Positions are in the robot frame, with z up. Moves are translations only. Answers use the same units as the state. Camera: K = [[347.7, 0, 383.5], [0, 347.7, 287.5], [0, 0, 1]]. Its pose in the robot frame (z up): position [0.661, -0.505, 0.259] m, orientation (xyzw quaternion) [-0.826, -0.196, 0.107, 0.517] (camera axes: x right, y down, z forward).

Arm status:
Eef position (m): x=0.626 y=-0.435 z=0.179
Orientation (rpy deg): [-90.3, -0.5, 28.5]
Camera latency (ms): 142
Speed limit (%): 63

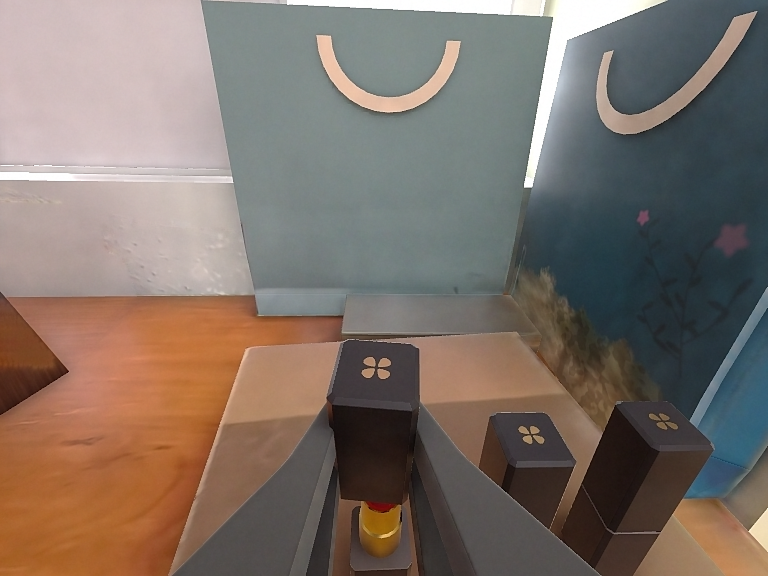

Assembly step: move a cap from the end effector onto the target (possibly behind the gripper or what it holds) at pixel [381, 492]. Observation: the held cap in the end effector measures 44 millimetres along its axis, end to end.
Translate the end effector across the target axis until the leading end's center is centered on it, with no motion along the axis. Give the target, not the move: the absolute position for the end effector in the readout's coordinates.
x=0.628 y=-0.434 z=0.179
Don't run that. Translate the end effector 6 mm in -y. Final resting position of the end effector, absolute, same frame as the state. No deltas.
x=0.626 y=-0.441 z=0.179
